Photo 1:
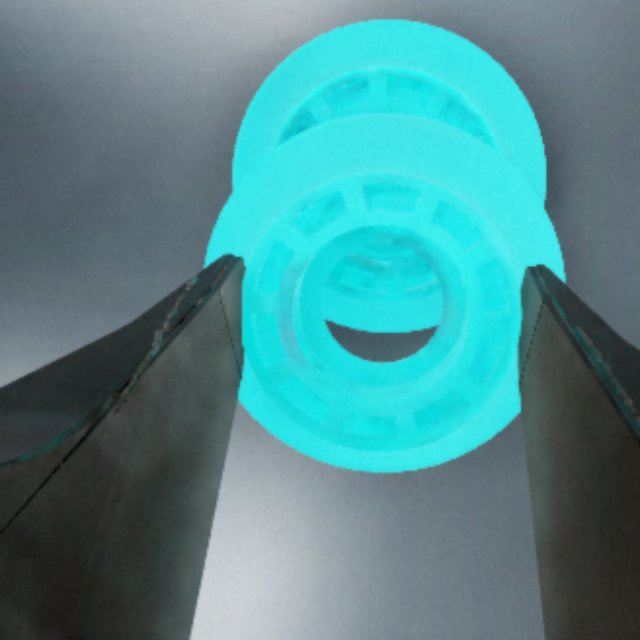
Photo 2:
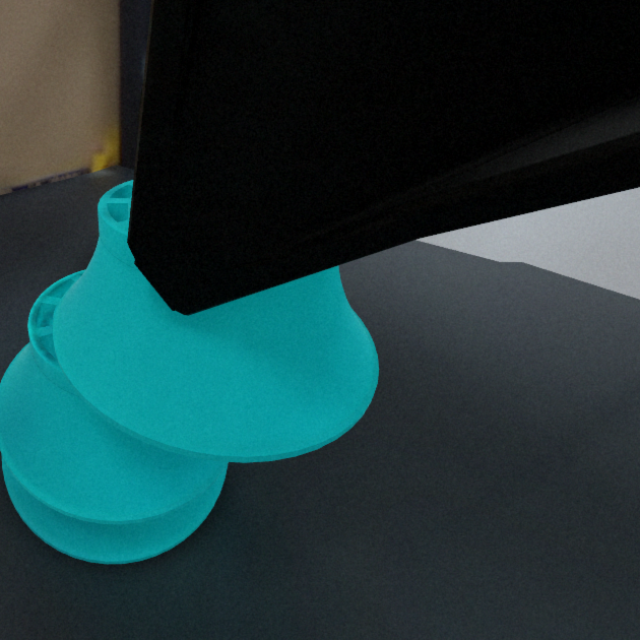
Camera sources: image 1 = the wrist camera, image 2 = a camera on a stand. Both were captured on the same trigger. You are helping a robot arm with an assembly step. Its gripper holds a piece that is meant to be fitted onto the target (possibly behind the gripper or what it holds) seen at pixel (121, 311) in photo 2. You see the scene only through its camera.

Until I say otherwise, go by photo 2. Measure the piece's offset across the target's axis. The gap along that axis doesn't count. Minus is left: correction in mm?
-18.2 mm
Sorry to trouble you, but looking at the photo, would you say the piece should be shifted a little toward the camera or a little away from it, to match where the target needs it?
away
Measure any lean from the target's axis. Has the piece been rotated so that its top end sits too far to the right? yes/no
no
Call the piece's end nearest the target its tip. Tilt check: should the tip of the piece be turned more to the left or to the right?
left
